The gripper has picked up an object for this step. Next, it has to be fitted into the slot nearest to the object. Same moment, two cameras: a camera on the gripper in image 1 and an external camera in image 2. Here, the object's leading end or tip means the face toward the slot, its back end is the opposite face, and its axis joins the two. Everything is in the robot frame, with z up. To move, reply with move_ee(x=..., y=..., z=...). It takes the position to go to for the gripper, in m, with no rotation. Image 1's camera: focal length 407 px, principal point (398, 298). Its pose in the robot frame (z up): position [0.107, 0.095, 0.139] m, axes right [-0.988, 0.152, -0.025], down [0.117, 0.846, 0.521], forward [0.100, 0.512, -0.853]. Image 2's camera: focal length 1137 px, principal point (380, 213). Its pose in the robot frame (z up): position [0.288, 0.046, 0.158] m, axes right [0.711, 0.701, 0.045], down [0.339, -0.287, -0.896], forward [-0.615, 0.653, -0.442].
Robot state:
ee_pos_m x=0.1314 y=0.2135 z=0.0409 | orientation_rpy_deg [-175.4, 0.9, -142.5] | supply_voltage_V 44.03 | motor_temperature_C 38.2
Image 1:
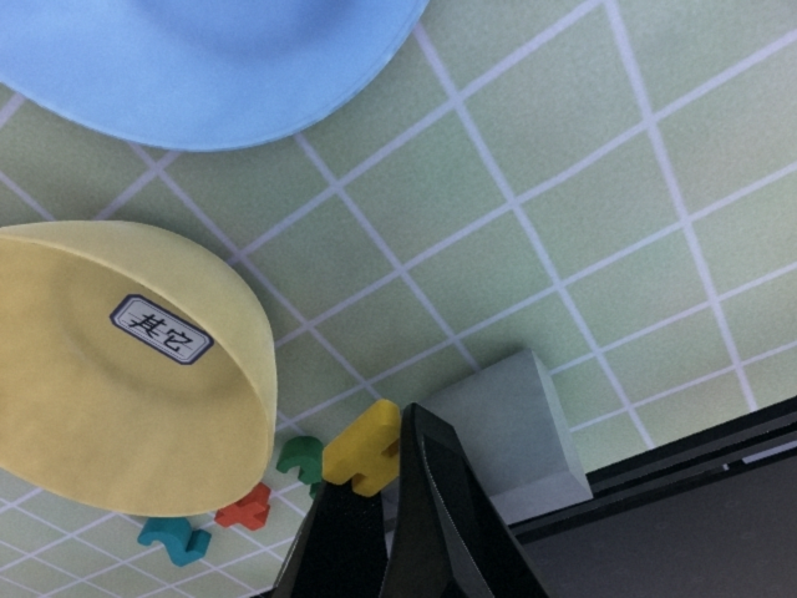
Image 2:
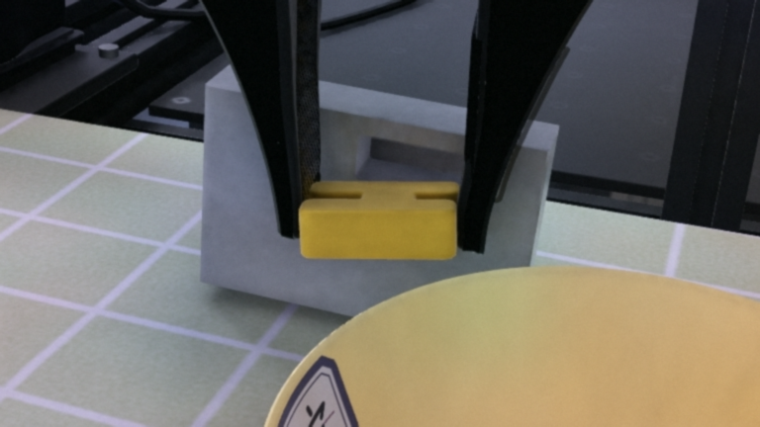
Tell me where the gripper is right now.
x=0.1314 y=0.2135 z=0.0409
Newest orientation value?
[-175.4, 0.9, -142.5]
